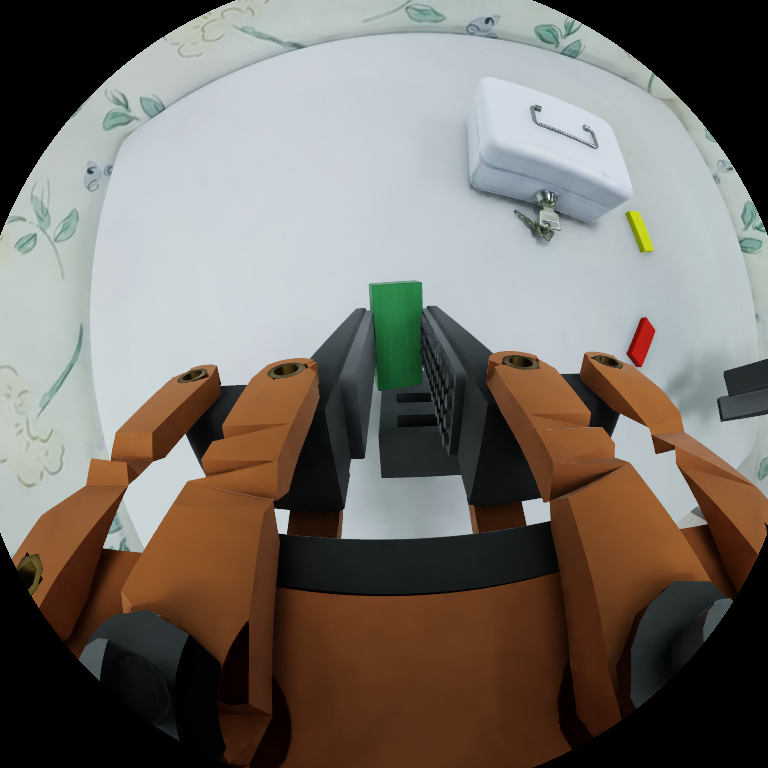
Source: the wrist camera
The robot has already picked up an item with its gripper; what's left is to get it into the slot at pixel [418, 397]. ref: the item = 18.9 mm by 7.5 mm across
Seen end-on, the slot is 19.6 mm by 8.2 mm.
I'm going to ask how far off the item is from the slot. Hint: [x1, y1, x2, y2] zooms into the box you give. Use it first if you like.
[300, 240, 530, 470]
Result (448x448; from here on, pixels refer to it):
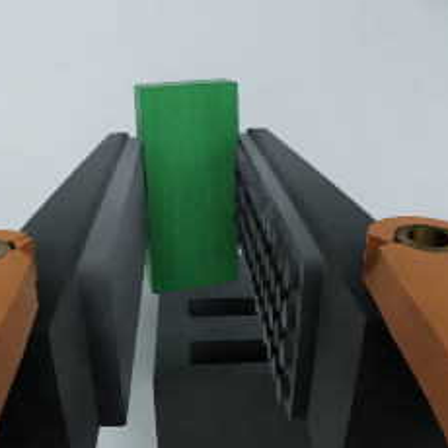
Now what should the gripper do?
Roll the item 15° clockwise, as seen from its back end. Move the item 0.0087 m right and 0.0040 m away from the camera. Then push it straight in.
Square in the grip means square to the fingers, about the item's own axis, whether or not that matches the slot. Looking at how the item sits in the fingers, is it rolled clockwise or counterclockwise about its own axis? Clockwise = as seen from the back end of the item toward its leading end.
counterclockwise
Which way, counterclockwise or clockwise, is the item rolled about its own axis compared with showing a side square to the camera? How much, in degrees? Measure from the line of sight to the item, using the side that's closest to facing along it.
counterclockwise, 15°
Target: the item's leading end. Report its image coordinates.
(192, 280)
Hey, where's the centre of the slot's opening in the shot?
(230, 306)
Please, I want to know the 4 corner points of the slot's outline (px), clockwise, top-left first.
(188, 298), (270, 296), (275, 314), (188, 317)
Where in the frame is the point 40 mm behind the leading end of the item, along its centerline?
(186, 95)
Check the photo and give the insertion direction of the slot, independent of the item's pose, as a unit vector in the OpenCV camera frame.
[0.04, 0.88, 0.47]
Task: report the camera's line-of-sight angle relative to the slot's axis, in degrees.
59°
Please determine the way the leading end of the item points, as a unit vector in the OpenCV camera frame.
[0.05, 0.88, 0.46]
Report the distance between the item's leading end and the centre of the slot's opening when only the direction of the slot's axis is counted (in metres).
0.0089 m
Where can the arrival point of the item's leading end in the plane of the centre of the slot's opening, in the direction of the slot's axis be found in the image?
(192, 315)
